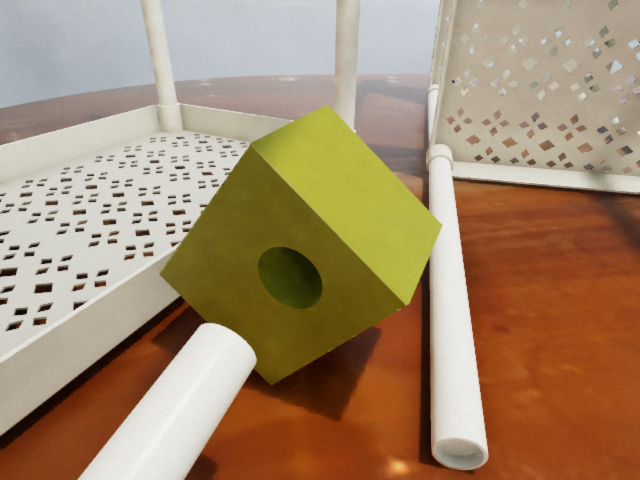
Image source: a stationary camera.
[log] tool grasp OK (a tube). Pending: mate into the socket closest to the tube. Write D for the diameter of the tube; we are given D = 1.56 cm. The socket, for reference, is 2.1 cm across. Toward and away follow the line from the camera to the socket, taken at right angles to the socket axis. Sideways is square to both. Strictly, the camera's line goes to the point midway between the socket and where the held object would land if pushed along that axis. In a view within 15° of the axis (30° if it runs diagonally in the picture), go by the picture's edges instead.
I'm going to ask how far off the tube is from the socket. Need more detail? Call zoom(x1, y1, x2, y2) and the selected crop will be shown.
zoom(40, 150, 370, 480)
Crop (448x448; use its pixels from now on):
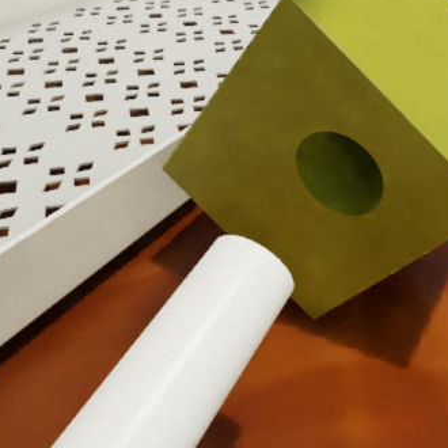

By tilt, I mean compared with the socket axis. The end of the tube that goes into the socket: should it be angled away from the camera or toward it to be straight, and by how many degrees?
Away from the camera, 8°

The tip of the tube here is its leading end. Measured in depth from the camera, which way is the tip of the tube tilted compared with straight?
Toward the camera

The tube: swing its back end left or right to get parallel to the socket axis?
Left

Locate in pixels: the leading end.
(254, 265)

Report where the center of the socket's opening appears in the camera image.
(338, 174)

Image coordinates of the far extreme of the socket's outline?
(316, 199)

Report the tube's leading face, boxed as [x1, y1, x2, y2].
[216, 234, 294, 294]

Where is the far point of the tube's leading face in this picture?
(241, 278)

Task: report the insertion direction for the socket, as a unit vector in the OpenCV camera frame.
[0.42, -0.46, 0.78]

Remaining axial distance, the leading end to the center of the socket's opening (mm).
29.1 mm

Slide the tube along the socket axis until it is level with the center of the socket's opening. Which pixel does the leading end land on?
(336, 174)

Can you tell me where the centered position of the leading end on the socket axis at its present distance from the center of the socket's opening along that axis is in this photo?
(257, 266)

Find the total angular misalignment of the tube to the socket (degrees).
10 deg
